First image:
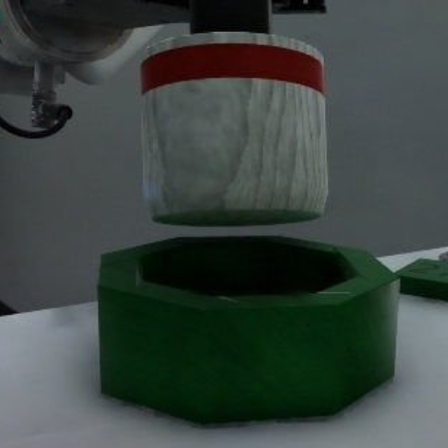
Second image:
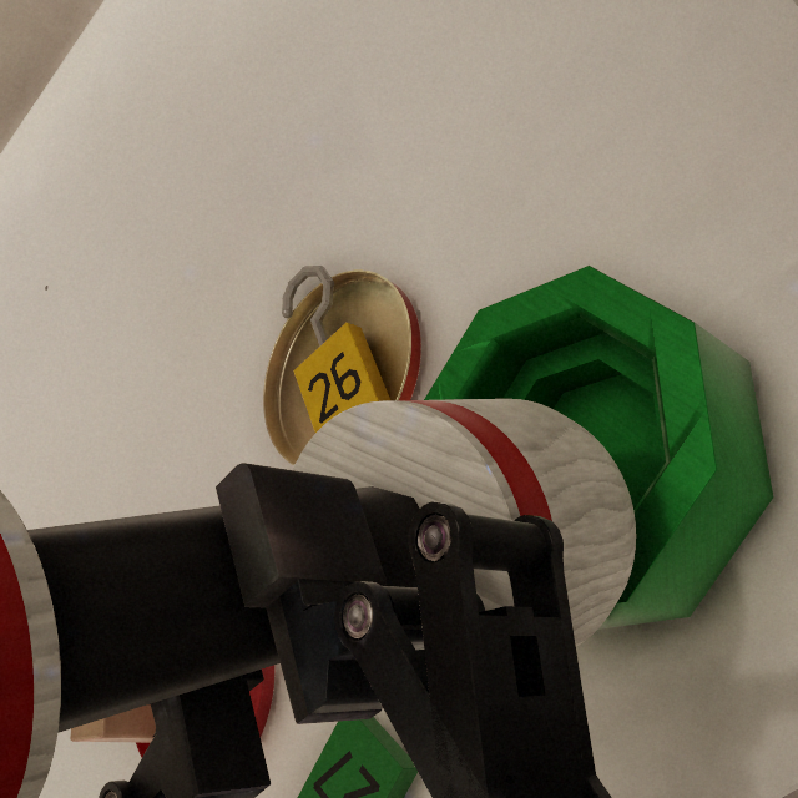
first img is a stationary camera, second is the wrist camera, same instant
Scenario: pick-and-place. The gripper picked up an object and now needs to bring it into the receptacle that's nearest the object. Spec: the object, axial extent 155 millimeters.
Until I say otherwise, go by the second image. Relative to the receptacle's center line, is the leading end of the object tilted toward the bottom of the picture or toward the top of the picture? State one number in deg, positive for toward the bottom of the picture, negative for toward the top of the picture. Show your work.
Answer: Leading end at (527, 524)
50 mm back along its center line: (370, 558)
If it were straight, that would be at (359, 473)
The difference has a component of 73.8 px toward the bottom of the picture
At about 5.96 px/mm, that's 73.8 / 5.96 = 12.4 mm
Its back end leans asin(12.4 / 50) = 14° that way, so its leading end points toward the top of the picture
Final answer: -14

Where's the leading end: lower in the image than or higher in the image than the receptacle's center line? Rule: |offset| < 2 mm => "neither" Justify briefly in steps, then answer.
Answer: Leading end at (527, 524), receptacle at (543, 438)
Gap along the axis ≈ 8.7 mm
Pushed straight in, it lands at (550, 531)
Its miss has a component of 84.8 px toward the bottom of the picture
Scale that way ≈ 4.59 px/mm
Offset = 84.8 / 4.59 = 18.5 mm
Final answer: lower

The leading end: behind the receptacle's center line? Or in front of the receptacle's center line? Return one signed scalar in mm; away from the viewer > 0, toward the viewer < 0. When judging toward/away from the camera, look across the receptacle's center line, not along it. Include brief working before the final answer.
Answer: The second image: leading end at (527, 524), receptacle at (543, 438)
The first image: leading end at (238, 218), receptacle at (247, 265)
Let g be the gap along the axis, d the offset away from the second image's camera, and s the offset downward in the second image
s ≈ 18.5 mm
In the second image it looks -3.8 mm out along the axis: 0.6 g + 0.8 d - 0.06 s = -3.8
In the first image it looks 13.5 mm out along the axis: 0.97 g - 0.08 d + 0.23 s = 13.5
Solving: g = 8.7 mm, d = -9.9 mm
Final answer: -9.9

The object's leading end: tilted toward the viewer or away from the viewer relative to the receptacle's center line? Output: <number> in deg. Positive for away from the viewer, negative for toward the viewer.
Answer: 9
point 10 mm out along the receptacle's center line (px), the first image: (248, 229)
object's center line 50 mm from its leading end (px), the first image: (232, 47)
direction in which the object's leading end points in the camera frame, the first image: [0.04, 1.00, -0.02]
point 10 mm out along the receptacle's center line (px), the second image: (517, 427)
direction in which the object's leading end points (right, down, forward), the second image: [0.63, -0.01, 0.78]
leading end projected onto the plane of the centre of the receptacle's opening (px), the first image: (237, 248)

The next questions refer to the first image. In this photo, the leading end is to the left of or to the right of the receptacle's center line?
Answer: left

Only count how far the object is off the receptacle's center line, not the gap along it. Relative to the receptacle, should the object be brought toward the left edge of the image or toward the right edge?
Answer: It should be brought toward the right edge.
